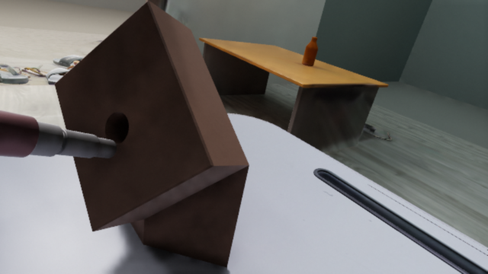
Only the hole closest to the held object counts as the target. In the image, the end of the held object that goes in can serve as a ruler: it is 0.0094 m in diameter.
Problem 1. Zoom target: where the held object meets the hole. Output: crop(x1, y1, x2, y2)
crop(0, 70, 160, 230)
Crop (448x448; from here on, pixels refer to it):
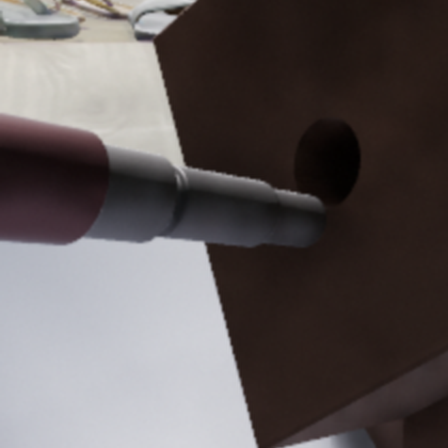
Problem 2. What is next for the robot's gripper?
Swing the held object's rear end 4.6 deg toward the bottom of the picture, pivoting on its leading end. Shift the held object 0.0094 m toward the top of the picture and 0.0020 m away from the viewer. Then slide it straight in.
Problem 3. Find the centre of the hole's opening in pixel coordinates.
(326, 163)
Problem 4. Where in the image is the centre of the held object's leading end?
(311, 222)
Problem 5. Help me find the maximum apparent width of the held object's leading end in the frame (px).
52 px
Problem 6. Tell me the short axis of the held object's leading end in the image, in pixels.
36 px
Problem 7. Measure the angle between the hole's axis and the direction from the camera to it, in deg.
49.7 deg
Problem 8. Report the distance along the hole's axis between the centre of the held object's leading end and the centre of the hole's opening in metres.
0.0032 m
